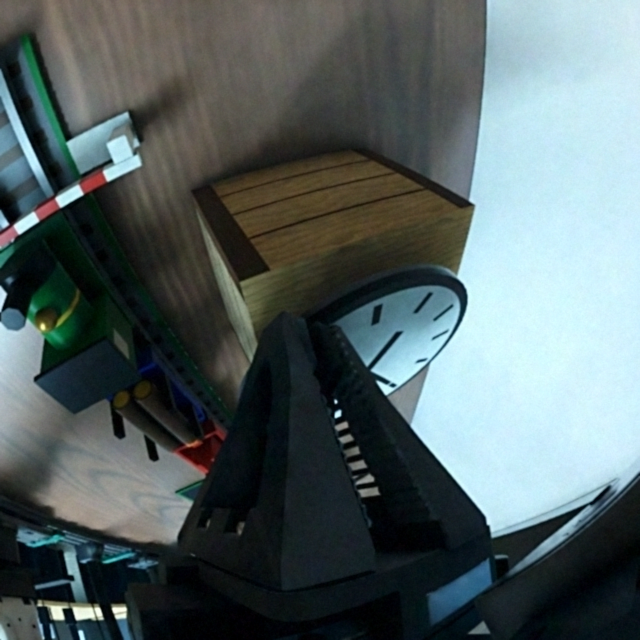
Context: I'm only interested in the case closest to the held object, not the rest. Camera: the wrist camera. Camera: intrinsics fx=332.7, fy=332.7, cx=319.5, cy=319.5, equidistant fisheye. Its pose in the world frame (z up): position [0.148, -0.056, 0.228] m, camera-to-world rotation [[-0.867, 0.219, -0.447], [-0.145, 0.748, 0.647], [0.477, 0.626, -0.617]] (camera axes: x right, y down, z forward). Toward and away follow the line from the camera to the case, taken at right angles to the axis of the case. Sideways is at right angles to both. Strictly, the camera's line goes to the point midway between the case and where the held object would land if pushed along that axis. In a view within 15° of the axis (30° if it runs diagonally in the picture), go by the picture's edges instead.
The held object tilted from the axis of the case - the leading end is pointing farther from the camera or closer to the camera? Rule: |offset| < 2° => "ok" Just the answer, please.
Closer

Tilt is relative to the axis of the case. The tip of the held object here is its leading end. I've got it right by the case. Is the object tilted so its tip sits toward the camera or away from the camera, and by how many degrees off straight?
Tip toward the camera, 5°

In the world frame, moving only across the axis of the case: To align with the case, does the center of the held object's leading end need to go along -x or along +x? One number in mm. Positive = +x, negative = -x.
-28.4

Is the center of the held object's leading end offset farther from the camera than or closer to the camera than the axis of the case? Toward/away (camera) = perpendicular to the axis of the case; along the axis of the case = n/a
Closer

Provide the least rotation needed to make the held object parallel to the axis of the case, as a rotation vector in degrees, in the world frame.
[8, -1, 0]

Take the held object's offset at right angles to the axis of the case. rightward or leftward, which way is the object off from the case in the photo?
leftward

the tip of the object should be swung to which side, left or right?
left

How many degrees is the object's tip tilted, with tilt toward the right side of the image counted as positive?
6°

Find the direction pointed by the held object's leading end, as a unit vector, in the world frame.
[-0.02, -0.14, -0.99]

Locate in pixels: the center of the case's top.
(373, 331)

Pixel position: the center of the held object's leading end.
(359, 361)

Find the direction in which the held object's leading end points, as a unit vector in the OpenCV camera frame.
[-0.44, -0.73, 0.53]

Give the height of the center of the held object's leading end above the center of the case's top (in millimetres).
23.2 mm

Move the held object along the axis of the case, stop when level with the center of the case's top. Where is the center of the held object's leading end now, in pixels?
(337, 333)
